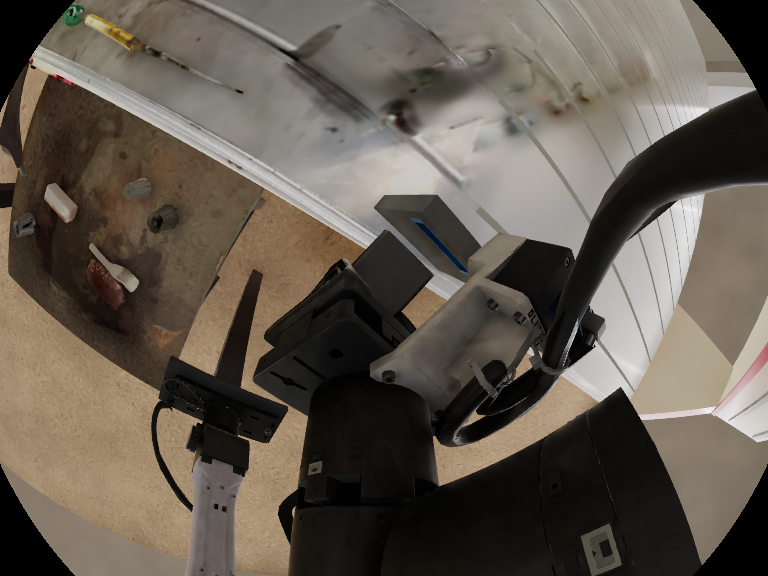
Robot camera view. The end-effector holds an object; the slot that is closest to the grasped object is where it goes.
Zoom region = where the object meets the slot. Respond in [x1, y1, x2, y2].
[350, 180, 500, 330]
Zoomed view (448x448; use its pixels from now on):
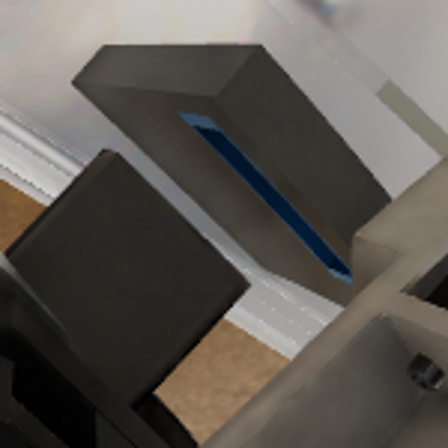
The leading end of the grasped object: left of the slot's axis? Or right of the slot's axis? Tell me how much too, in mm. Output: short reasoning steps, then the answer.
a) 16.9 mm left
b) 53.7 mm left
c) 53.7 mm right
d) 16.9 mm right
Leading end at (181, 217), slot at (279, 205)
Gap along the axis ≈ 17.8 mm
Pushed straight in, it lands at (225, 164)
Its miss has a component of 67.3 px left
Scale that way ≈ 3.98 px/mm
Offset = 67.3 / 3.98 = 16.9 mm
Answer: a
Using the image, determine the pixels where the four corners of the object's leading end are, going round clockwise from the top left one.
(104, 147), (118, 152), (252, 284), (235, 275)
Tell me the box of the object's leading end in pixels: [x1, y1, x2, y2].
[104, 147, 252, 284]
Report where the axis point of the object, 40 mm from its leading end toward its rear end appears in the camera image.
(77, 338)
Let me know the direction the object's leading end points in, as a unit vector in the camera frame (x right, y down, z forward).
[0.65, -0.76, -0.01]
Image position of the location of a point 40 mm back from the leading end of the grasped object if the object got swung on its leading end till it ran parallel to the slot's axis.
(79, 340)
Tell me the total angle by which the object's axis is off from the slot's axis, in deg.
1 degree
